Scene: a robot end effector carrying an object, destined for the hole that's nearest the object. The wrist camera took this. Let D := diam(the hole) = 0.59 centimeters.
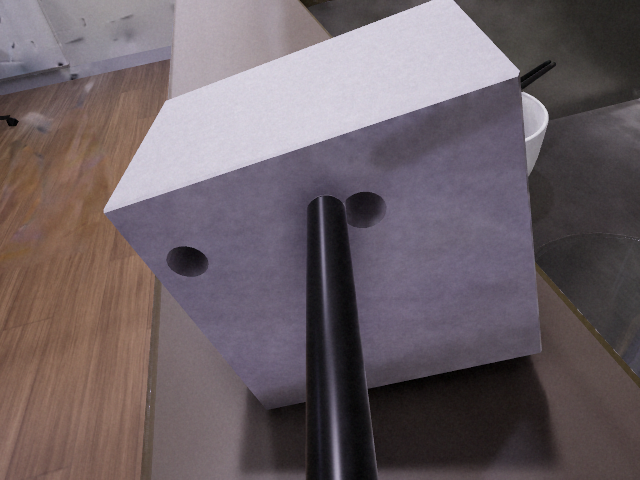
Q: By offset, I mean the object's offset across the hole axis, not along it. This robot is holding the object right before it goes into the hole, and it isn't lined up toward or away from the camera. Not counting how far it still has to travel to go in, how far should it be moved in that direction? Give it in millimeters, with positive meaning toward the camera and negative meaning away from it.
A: -4.5 mm
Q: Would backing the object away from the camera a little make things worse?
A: No
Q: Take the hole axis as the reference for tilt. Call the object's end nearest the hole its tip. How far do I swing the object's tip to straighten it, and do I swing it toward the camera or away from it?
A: 3°, away from the camera
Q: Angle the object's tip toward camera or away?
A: away
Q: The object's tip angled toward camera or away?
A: toward
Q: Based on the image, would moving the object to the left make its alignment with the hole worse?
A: Yes
